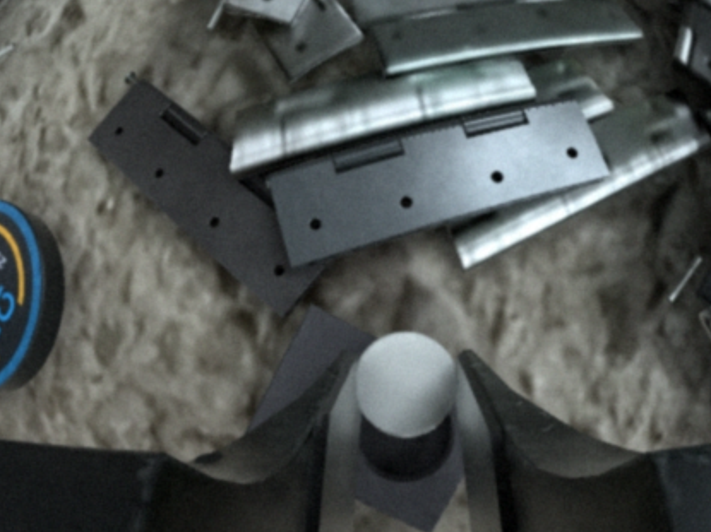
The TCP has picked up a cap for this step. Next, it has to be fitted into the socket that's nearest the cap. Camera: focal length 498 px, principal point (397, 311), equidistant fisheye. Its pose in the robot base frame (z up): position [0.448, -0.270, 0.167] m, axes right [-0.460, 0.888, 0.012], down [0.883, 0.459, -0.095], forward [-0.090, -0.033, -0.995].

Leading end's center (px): (406, 389)
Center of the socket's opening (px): (404, 433)
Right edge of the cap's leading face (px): (454, 389)
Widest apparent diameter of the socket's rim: 101 px
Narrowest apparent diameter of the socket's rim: 98 px
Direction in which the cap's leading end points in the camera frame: [0.03, 0.30, 0.95]
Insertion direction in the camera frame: [-0.01, 0.10, 1.00]
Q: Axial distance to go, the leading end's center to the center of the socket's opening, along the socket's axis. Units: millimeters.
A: Unclear from nearly end-on: about 0 to 18 mm. A look from the side would help.
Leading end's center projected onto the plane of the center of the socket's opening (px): (405, 388)
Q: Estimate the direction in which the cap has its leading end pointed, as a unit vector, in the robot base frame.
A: [0.16, 0.13, -0.98]
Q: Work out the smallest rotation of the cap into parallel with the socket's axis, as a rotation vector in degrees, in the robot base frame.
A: [-7, 9, 0]
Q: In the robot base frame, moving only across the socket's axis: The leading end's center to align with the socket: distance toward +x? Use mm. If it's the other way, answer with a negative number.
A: 13
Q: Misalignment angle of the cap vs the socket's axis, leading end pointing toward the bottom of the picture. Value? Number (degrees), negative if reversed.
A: 12
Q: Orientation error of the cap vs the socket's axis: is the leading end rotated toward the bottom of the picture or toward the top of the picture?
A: Down
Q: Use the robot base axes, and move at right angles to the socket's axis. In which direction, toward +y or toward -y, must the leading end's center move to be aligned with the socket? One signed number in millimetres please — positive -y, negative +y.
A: -6
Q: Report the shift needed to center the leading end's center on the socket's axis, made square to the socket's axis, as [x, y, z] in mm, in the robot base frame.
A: [13.2, 6.5, 0.0]
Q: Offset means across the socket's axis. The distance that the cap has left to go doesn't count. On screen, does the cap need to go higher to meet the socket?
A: No
